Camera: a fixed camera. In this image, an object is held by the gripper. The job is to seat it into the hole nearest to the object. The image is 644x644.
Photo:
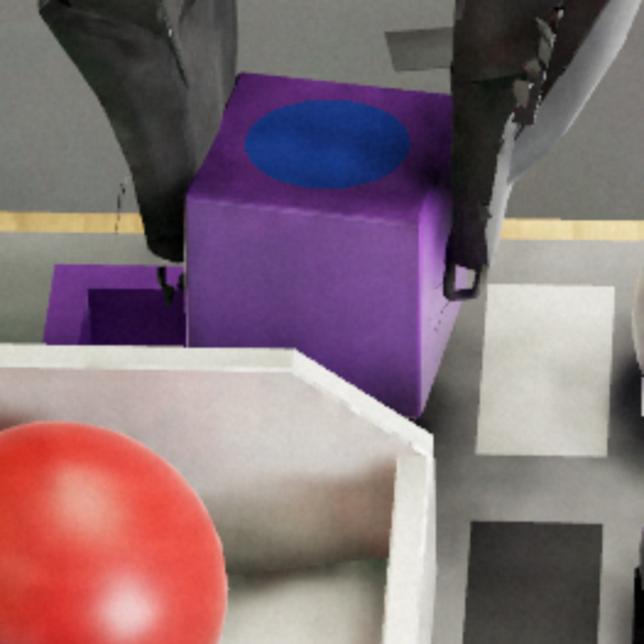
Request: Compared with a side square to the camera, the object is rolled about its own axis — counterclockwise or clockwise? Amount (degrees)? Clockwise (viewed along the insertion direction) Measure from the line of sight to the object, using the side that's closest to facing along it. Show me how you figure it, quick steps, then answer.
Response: Across its bottom, its midline runs from (213, 328) to (444, 356)
Square to the camera, that would run from (210, 342) to (446, 341)
So it's rolled about 12° clockwise
Final answer: clockwise, 12°

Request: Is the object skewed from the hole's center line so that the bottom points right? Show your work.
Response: Bottom at (328, 342)
20 mm back along its center line: (327, 162)
If it were straight, that would be at (321, 177)
The difference has a component of 7.8 px right
At about 11.02 px/mm, that's 7.8 / 11.02 = 0.7 mm
Its rear end leans asin(0.7 / 20) = 2° that way, so its bottom points left
Final answer: no

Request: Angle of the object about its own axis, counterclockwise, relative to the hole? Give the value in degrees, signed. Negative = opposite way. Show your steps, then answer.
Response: Across its bottom, its midline runs from (213, 328) to (444, 356)
Matched to the hole, that would run from (210, 336) to (446, 347)
So it's rolled about 7° clockwise
Final answer: -7

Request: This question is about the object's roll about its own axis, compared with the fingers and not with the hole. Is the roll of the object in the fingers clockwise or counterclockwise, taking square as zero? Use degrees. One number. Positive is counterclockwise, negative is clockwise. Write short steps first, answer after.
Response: Across its bottom, its midline runs from (213, 328) to (444, 356)
Square in the fingers, that would run from (213, 328) to (444, 355)
So it's rolled about 0°
Final answer: 0

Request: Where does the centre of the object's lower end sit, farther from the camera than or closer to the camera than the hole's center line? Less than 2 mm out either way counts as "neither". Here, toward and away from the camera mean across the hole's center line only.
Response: closer

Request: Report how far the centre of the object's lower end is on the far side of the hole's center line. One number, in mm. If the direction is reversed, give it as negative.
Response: -2.8

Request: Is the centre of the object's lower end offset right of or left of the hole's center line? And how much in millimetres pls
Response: right, 11.6 mm

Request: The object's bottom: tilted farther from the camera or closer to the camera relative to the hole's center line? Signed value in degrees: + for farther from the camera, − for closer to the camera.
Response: -6

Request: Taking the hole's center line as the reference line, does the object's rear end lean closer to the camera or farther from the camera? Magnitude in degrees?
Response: farther, 6°
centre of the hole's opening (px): (205, 376)
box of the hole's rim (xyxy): [57, 286, 350, 470]
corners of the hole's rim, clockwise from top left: (88, 286), (350, 293), (328, 470), (57, 461)
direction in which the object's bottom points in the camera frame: [0.05, 0.80, 0.59]

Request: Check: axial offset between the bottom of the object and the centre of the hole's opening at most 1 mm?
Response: no
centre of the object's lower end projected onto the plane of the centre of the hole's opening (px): (330, 389)
